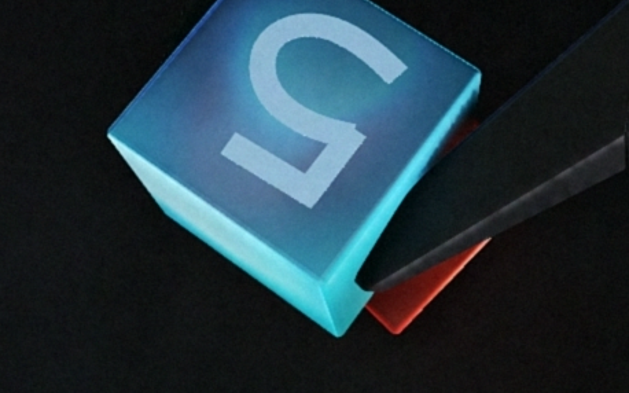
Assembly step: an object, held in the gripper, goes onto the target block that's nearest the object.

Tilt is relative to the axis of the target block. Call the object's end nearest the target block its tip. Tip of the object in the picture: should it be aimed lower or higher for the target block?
higher

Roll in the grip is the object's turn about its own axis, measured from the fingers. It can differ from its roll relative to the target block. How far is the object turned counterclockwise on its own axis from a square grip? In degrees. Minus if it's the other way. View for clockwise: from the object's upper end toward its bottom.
+11

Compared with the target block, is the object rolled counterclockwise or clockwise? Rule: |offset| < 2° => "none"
Counterclockwise

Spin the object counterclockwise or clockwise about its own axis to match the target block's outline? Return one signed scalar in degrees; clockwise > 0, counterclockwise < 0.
+9

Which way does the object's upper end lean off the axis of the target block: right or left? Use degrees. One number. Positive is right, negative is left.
-1

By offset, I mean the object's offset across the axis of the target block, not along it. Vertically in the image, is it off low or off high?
Low

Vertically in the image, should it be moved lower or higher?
Higher
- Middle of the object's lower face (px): [316, 187]
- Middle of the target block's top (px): [393, 184]
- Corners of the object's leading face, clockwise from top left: [295, 48], [470, 162], [340, 340], [162, 212]
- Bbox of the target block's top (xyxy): [242, 36, 546, 338]
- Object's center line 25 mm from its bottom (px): [298, 117]
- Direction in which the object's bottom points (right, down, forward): [0.04, 0.33, 0.94]
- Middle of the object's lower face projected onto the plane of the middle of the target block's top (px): [319, 192]
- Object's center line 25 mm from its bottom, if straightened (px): [299, 157]
